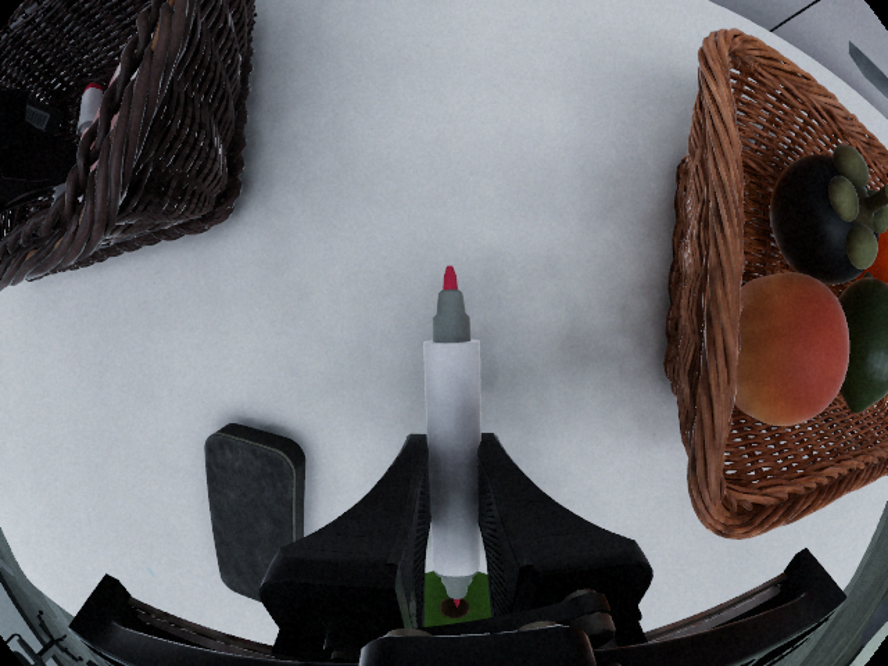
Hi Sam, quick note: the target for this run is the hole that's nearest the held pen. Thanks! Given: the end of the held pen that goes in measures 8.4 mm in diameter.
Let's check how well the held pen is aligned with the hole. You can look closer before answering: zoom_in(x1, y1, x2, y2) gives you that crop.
zoom_in(400, 520, 540, 660)
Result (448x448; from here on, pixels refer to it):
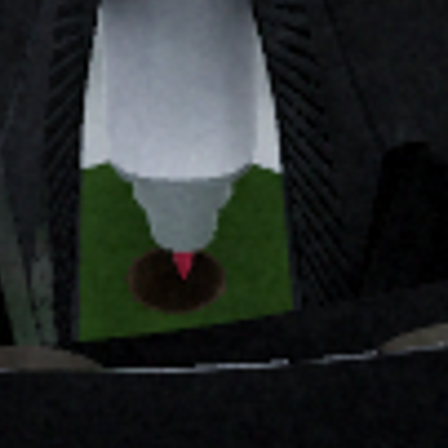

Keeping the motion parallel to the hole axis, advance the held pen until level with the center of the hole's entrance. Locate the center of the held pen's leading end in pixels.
[183, 301]

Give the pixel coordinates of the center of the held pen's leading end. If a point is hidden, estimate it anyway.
[184, 276]

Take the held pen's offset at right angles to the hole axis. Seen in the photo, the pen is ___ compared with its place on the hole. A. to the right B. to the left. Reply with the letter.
A

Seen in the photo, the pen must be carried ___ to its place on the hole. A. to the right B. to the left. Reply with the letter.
B

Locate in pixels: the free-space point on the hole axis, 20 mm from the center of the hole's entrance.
[177, 170]

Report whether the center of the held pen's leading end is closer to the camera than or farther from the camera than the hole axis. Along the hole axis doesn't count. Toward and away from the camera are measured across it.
Closer

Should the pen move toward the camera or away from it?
away

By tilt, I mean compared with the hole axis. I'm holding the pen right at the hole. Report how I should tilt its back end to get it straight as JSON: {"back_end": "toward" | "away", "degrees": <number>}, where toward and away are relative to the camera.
{"back_end": "toward", "degrees": 3}

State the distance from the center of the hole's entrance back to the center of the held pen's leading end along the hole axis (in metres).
0.0050 m

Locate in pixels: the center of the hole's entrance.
[176, 278]

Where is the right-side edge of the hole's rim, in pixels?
[222, 278]
